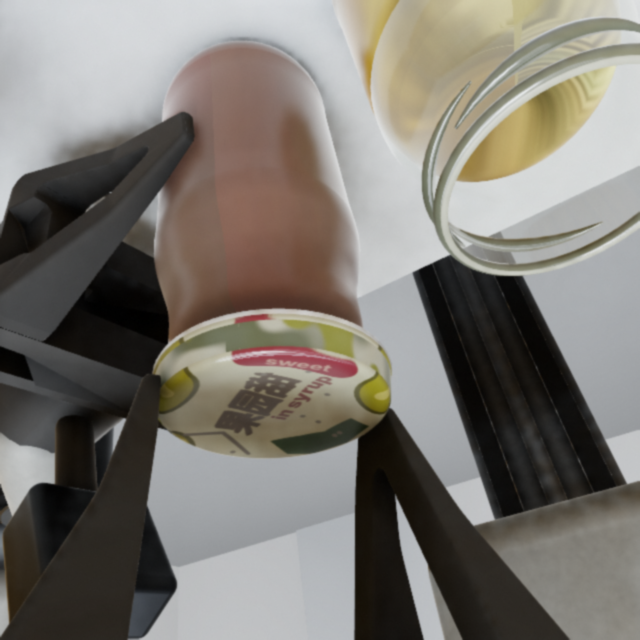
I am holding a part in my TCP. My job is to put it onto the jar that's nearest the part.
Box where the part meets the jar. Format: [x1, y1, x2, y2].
[110, 150, 480, 520]
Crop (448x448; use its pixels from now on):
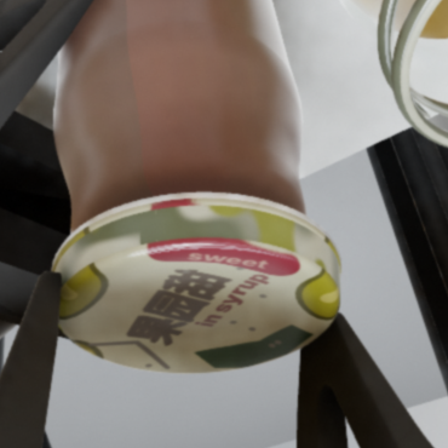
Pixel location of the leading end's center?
x=199, y=277
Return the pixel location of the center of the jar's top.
x=193, y=251
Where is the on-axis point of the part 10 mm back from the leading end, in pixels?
x=200, y=321
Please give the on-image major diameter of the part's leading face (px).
288
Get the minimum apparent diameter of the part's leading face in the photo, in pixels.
148
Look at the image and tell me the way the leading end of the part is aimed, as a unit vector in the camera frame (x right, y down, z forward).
[-0.07, -0.80, 0.60]
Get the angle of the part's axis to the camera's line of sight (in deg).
59.4
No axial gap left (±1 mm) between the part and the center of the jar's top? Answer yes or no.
No
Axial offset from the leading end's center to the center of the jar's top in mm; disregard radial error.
10.3 mm
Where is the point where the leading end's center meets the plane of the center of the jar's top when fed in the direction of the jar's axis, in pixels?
x=195, y=236
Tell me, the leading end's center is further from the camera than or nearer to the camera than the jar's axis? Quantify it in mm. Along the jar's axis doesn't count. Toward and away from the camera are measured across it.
5.7 mm nearer
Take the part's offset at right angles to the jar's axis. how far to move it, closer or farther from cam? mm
farther, 5.7 mm
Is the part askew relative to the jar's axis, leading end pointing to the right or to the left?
Right
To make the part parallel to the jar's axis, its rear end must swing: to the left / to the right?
Right
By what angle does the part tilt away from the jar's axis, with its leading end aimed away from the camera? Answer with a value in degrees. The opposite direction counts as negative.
-0.7
